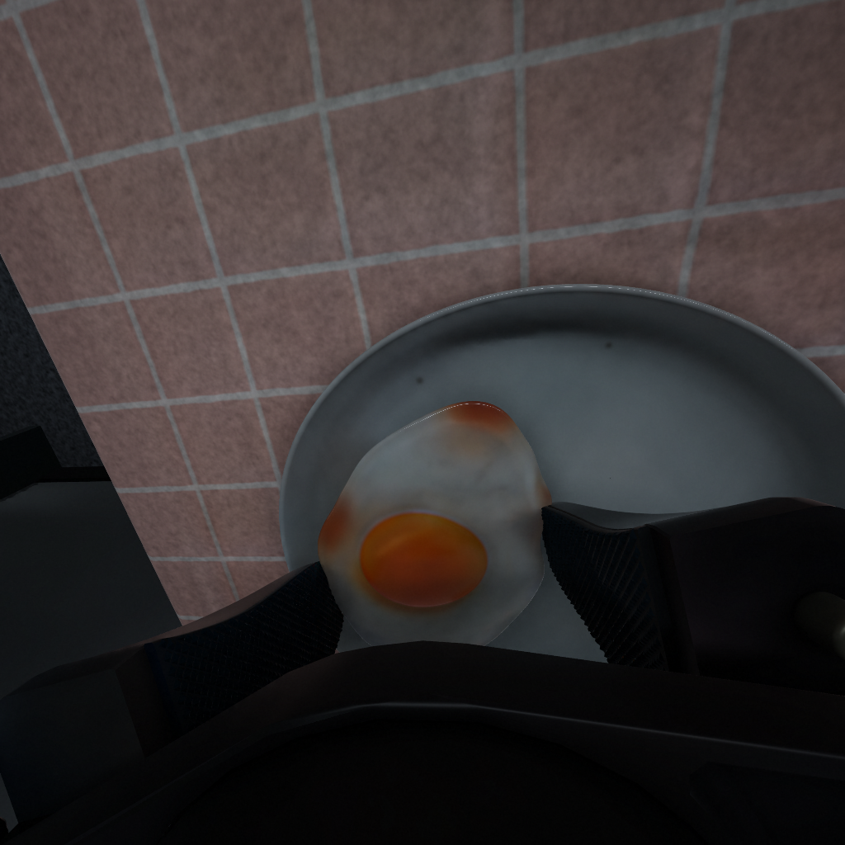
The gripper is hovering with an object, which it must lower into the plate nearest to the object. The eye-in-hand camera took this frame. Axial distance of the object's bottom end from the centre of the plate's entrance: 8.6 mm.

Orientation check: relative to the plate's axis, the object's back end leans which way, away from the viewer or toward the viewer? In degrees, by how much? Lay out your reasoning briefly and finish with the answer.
Leading end at (437, 552)
10 mm back along its center line: (440, 577)
If it were straight, that would be at (432, 577)
The difference has a component of 0.3 px toward the viewer
At about 2.71 px/mm, that's 0.3 / 2.71 = 0.1 mm
Its back end leans asin(0.1 / 10) = 1° that way, so its leading end points away from the viewer
=> 1° toward
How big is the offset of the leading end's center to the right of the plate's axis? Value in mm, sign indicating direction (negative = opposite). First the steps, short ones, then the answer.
Leading end at (437, 552), plate at (539, 579)
Gap along the axis ≈ 8.6 mm
Pushed straight in, it lands at (440, 534)
Its miss has a component of 99.8 px to the left
Scale that way ≈ 3.13 px/mm
Offset = 99.8 / 3.13 = 31.9 mm
=> -31.9
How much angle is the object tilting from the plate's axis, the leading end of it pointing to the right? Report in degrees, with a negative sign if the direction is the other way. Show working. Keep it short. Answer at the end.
Leading end at (437, 552)
10 mm back along its center line: (440, 577)
If it were straight, that would be at (432, 577)
The difference has a component of 7.9 px to the right
At about 3.53 px/mm, that's 7.9 / 3.53 = 2.2 mm
Its back end leans asin(2.2 / 10) = 13° that way, so its leading end points to the left
=> -13
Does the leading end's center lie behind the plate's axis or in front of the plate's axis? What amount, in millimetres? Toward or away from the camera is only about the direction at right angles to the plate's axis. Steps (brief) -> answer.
Leading end at (437, 552), plate at (539, 579)
Gap along the axis ≈ 8.6 mm
Pushed straight in, it lands at (440, 534)
Its miss has a component of 36.8 px toward the viewer
Scale that way ≈ 2.41 px/mm
Offset = 36.8 / 2.41 = 15.3 mm
=> 15.3 mm in front
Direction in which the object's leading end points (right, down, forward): [-0.05, -0.38, 0.92]
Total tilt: 13°
